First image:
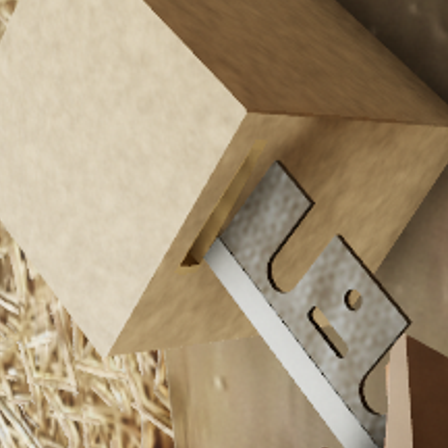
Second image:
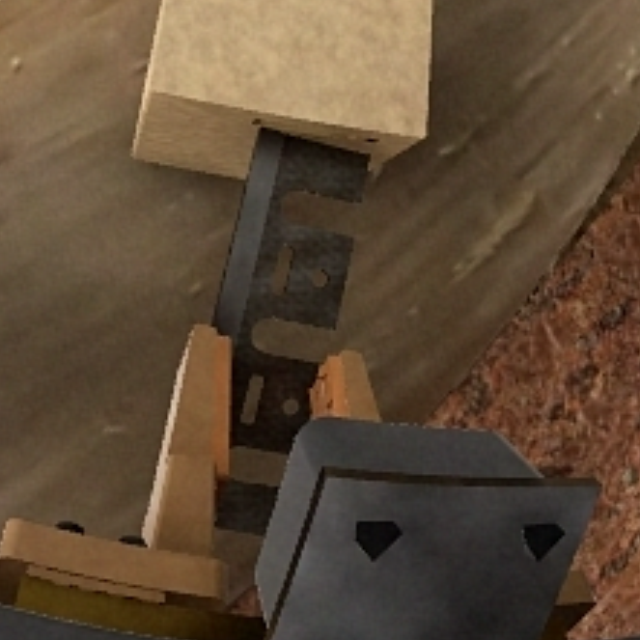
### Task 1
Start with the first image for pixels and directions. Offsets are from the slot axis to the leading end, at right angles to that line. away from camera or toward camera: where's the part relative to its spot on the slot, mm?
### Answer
away from camera, 2.5 mm

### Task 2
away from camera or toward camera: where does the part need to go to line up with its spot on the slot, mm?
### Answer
toward camera, 2.5 mm

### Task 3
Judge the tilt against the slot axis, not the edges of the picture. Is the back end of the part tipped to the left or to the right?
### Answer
left

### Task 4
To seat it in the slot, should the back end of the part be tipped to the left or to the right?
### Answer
right

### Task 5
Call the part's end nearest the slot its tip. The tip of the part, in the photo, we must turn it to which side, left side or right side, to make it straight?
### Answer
left

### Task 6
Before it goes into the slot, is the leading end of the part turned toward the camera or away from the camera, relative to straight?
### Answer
toward

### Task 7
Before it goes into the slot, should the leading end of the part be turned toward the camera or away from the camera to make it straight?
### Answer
away

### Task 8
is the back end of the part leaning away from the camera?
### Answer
yes

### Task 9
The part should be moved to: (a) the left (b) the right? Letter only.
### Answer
a

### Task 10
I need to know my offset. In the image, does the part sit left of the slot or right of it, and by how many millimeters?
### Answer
Right of it, 2.4 mm
